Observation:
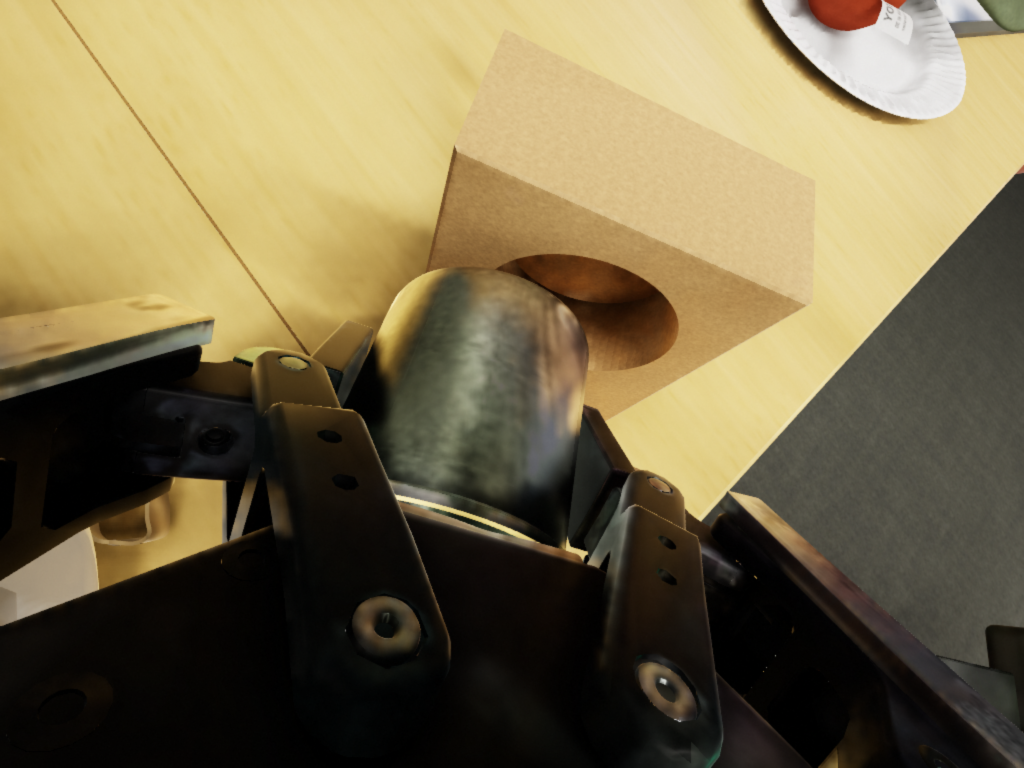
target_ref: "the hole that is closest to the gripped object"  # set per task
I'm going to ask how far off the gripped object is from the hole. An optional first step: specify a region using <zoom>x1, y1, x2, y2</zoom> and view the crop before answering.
<zoom>170, 60, 730, 620</zoom>
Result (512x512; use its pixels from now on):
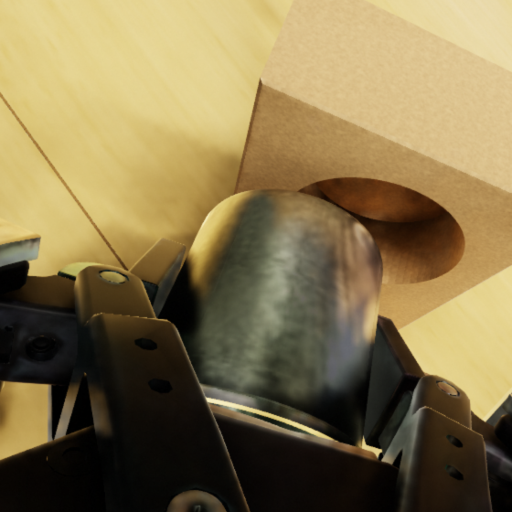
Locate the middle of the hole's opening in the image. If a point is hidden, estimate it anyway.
(369, 239)
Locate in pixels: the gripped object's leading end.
(293, 253)
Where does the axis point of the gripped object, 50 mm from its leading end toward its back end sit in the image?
(248, 404)
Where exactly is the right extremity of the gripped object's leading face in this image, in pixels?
(380, 275)
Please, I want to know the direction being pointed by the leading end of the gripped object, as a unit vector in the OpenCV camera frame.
[0.20, -0.82, 0.53]
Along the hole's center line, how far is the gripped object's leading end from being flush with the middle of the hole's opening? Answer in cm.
1.34 cm
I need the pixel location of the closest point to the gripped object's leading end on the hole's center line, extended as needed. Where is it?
(361, 274)
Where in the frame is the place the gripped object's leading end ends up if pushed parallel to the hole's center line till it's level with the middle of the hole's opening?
(304, 218)
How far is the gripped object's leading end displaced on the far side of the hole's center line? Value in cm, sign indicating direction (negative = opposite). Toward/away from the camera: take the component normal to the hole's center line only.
-0.17
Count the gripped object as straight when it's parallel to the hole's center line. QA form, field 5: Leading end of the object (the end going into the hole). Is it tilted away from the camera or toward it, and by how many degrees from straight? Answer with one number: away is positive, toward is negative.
8.7°
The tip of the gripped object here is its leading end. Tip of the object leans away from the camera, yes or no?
Yes
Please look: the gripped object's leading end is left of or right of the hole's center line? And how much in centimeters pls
Left, 2.24 cm
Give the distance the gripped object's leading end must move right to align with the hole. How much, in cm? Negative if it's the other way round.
2.24
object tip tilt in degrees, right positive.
-2.0
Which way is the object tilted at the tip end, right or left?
Left
